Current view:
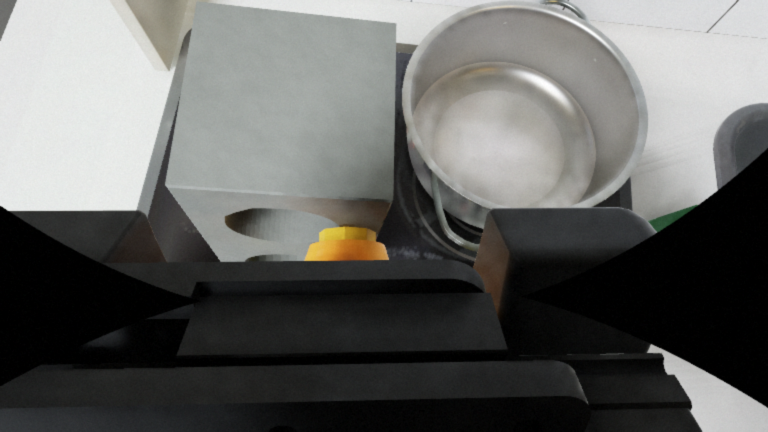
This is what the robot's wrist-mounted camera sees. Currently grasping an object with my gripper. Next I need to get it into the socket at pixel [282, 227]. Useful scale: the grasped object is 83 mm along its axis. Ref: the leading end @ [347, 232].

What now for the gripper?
Tilt the object's tail end 5° toward the viewer, pivoting on its leading end. Shift the object 22 mm to the left and 5 mm away from the viewer. Then push it straight in.
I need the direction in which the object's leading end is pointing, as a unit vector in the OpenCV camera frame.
[0.00, -0.97, 0.24]
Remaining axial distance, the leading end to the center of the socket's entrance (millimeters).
2 mm
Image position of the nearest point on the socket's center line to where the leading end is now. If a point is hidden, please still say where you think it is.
[282, 231]
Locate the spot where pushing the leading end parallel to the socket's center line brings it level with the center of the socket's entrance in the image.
[347, 227]
